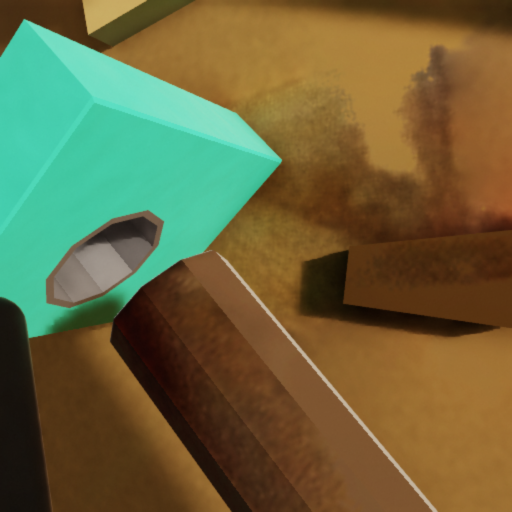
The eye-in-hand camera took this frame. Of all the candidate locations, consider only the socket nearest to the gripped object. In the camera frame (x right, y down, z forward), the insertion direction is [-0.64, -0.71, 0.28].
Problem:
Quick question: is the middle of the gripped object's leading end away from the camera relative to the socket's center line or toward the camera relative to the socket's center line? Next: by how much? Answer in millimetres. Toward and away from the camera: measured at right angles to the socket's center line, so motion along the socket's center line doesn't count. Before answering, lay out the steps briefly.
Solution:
Leading end at x=168, y=297, socket at x=107, y=260
Gap along the axis ≈ 28.2 mm
Pushed straight in, it lands at x=105, y=220
Its miss has a component of 33.4 px toward the camera
Scale that way ≈ 1.61 px/mm
Offset = 33.4 / 1.61 = 20.7 mm
Answer: Toward, 20.7 mm
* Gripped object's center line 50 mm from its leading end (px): x=294, y=459
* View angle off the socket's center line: 65°
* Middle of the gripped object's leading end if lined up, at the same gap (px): x=163, y=331
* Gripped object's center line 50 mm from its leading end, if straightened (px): x=298, y=456
